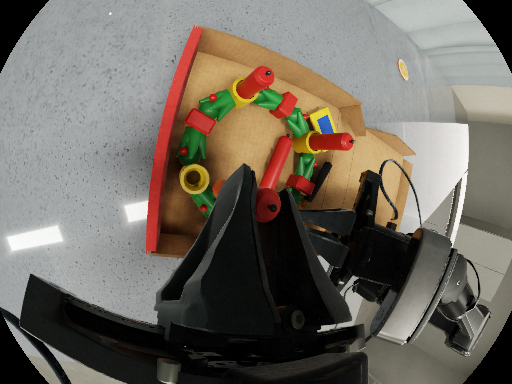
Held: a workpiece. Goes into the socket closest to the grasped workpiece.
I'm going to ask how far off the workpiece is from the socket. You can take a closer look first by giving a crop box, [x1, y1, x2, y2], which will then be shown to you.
[150, 140, 260, 250]
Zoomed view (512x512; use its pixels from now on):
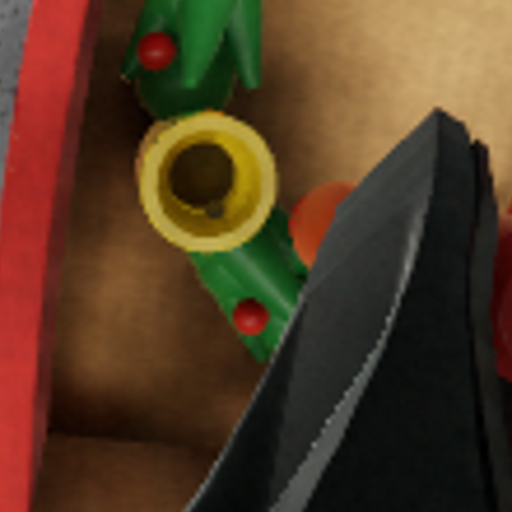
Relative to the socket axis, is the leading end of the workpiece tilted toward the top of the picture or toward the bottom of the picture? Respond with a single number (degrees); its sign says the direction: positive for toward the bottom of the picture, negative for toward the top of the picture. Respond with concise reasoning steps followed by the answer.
Leading end at (321, 223)
50 mm back along its center line: (435, 265)
If it were straight, that would be at (414, 290)
The difference has a component of 22.5 px toward the top of the picture
At about 7.87 px/mm, that's 22.5 / 7.87 = 2.9 mm
Its rear end leans asin(2.9 / 50) = 3° that way, so its leading end points toward the bottom of the picture
=> 3
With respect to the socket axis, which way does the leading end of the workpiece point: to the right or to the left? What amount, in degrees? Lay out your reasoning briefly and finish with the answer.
Leading end at (321, 223)
50 mm back along its center line: (435, 265)
If it were straight, that would be at (414, 290)
The difference has a component of 21.8 px to the right
At about 7.67 px/mm, that's 21.8 / 7.67 = 2.8 mm
Its rear end leans asin(2.8 / 50) = 3° that way, so its leading end points to the left
=> Left, 3°
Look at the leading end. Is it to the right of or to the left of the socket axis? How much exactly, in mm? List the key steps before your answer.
Leading end at (321, 223), socket at (209, 183)
Gap along the axis ≈ 2.4 mm
Pushed straight in, it lands at (318, 220)
Its miss has a component of 107.5 px to the right
Scale that way ≈ 5.64 px/mm
Offset = 107.5 / 5.64 = 19.1 mm
=> Right, 19.1 mm
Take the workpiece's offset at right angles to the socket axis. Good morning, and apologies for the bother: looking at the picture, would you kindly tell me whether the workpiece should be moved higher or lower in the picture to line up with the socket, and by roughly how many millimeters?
Higher, by 7.9 mm
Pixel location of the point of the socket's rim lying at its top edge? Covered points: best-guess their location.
(207, 129)
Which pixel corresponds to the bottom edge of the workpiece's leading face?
(323, 257)
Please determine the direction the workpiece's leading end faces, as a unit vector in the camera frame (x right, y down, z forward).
[-0.45, -0.12, 0.88]
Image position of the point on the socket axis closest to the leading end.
(211, 185)
